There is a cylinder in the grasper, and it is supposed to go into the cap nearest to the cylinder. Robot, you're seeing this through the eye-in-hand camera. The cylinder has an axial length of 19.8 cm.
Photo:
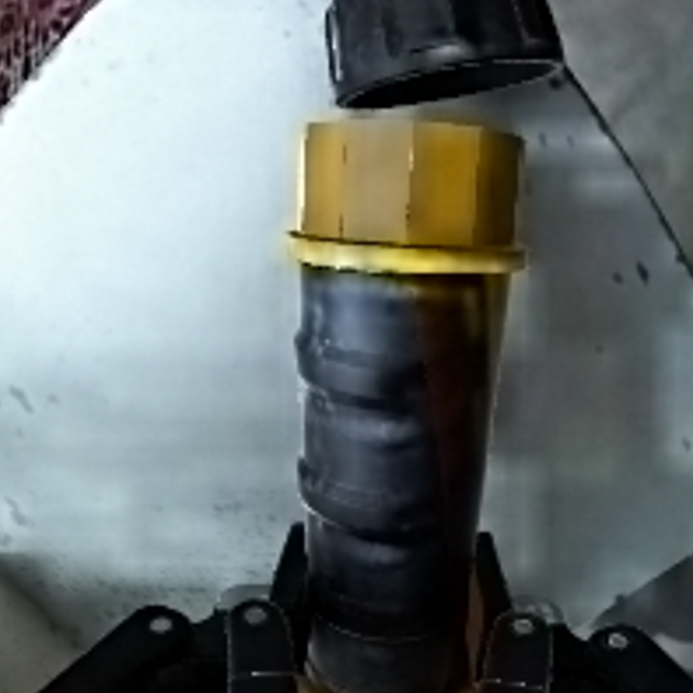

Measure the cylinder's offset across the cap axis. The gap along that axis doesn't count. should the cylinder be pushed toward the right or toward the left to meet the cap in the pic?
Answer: toward the right
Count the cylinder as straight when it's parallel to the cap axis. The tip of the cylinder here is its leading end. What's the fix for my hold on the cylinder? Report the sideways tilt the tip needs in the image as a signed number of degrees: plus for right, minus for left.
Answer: -14°
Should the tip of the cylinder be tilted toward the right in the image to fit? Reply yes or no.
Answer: no
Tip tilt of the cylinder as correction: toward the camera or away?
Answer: As correction, the tip should be tilted 2° toward the camera.
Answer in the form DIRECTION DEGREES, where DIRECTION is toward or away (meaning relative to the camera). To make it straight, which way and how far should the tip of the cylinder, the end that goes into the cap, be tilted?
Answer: toward 2
